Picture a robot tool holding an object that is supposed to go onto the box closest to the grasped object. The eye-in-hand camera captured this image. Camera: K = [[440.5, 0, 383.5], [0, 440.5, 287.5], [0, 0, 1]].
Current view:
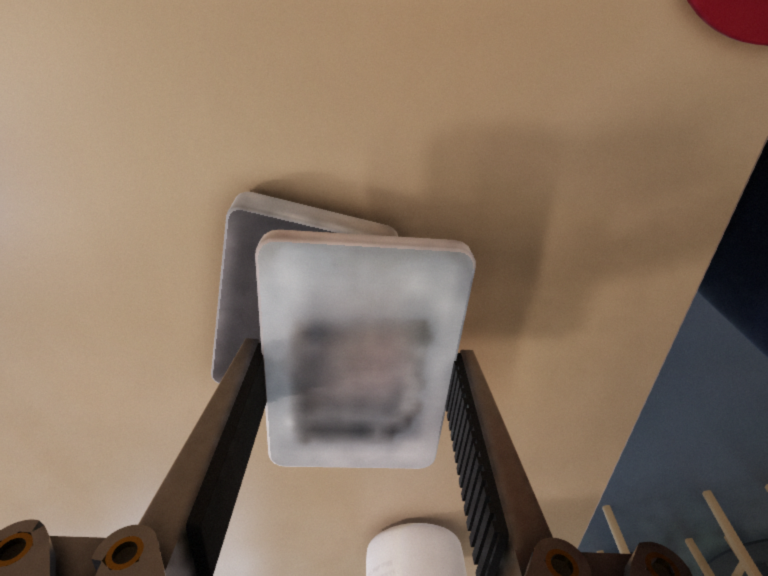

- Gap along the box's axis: 24 mm

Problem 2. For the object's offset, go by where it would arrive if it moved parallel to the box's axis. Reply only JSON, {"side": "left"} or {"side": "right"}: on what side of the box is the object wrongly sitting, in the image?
{"side": "right"}

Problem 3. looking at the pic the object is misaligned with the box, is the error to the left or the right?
to the right

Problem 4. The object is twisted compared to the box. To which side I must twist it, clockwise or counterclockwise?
Clockwise

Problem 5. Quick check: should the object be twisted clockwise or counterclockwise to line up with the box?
clockwise

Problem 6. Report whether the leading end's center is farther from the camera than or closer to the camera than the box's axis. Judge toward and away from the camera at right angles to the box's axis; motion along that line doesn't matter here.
Closer

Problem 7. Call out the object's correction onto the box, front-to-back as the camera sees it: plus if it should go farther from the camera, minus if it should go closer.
+7 mm
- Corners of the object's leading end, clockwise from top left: [260, 226], [472, 239], [430, 451], [273, 448]
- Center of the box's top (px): [296, 321]
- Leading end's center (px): [359, 357]

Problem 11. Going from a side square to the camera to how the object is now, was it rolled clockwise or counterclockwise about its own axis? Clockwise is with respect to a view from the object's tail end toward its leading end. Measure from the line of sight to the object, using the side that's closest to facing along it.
Clockwise
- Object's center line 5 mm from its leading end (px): [359, 367]

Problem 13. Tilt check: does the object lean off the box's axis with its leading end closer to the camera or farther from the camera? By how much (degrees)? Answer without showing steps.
6° farther

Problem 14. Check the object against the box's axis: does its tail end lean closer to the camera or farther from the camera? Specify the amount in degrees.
6° closer
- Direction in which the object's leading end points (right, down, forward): [-0.05, -0.50, 0.87]
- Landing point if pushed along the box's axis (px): [360, 313]
